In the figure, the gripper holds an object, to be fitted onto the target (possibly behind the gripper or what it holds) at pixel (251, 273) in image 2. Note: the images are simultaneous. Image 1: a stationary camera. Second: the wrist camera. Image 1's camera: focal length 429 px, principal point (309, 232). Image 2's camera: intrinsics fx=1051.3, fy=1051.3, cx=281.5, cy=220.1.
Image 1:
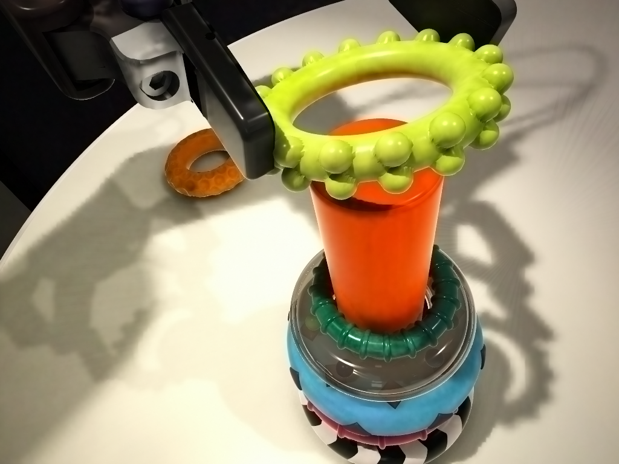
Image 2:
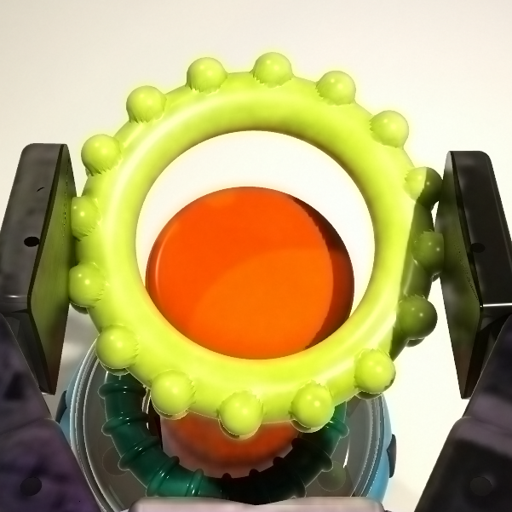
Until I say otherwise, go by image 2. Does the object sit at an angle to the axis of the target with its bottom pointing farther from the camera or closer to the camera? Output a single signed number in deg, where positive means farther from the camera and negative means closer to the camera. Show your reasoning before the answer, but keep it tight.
Bottom at (255, 251)
10 mm back along its center line: (256, 238)
If it were straight, that would be at (258, 227)
The difference has a component of 10.6 px closer to the camera
At about 5.22 px/mm, that's 10.6 / 5.22 = 2.0 mm
Its upper end leans asin(2.0 / 10) = 12° that way, so its bottom points farther from the camera
Answer: 12

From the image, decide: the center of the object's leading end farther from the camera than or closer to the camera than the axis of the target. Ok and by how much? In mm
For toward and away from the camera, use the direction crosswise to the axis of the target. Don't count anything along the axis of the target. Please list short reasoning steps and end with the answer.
Image 2: bottom at (255, 251), target at (251, 273)
Image 1: bottom at (372, 128), target at (373, 156)
Let g be the gap along the axis, d the offset away from image 2's camera, and s the offset to the right in image 2
s ≈ 0.1 mm
In image 2 it looks 3.9 mm out along the axis: 0.4 g + 0.92 d = 3.9
In image 1 it looks 7.5 mm out along the axis: 0.74 g - 0.59 d - 0.33 s = 7.5
Solving: g = 10.1 mm, d = -0.1 mm
Answer: Closer, 0.1 mm
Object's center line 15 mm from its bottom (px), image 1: (364, 74)
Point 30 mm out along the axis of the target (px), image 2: (262, 200)
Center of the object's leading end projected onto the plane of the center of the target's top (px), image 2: (251, 273)
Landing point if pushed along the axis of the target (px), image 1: (373, 156)
